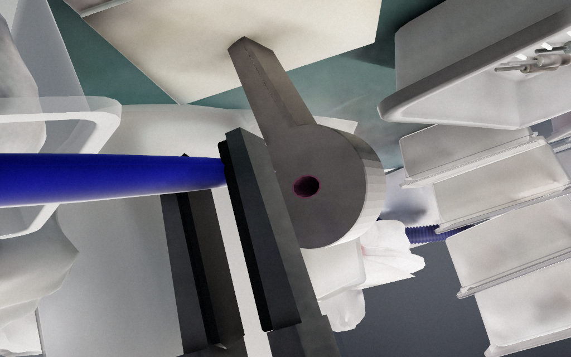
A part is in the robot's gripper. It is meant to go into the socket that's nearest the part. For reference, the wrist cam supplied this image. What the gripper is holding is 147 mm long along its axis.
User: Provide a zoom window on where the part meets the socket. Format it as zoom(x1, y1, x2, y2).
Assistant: zoom(240, 140, 340, 240)
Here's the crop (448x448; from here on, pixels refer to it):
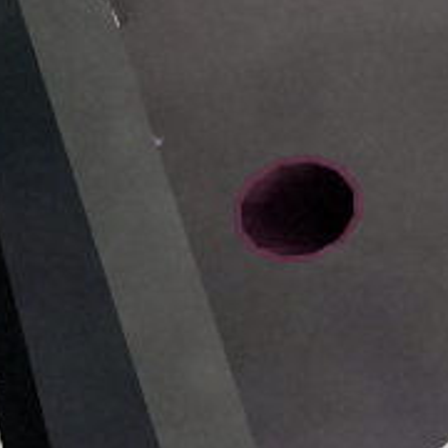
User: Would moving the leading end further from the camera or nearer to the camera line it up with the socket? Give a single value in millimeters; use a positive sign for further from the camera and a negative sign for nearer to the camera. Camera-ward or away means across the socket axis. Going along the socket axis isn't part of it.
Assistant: 0.0
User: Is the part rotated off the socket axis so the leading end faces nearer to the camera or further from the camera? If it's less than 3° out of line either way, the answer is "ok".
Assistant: Further
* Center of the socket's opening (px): (296, 209)
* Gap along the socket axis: 25.0 mm
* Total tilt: 8°
